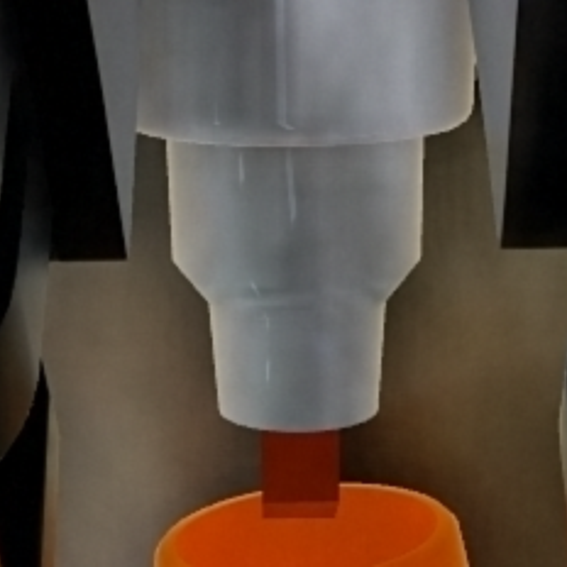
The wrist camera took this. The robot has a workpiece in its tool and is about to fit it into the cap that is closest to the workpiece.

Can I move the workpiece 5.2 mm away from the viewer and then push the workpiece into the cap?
No. Tilt the workpiece's back end 5 degrees to the left, pivoting on its leading end. Then make that move, and slide it straight in.
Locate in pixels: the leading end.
[299, 529]
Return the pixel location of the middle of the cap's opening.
[305, 530]
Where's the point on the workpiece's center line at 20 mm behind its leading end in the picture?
[293, 99]
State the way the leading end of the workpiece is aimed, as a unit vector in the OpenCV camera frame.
[0.02, 1.00, 0.06]
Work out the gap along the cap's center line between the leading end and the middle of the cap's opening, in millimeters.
1.9 mm
